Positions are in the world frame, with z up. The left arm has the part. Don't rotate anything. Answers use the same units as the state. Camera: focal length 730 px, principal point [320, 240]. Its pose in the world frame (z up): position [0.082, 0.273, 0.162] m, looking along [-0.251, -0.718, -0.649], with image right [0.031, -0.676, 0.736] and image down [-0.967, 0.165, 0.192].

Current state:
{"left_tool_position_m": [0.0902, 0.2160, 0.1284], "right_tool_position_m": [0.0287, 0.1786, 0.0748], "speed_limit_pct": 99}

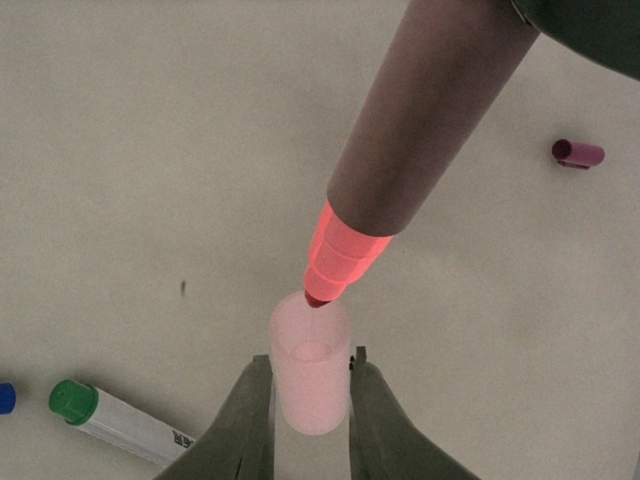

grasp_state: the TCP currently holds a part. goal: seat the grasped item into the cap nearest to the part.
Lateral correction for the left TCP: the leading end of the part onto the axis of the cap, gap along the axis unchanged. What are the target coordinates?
[0.0886, 0.2175, 0.1289]
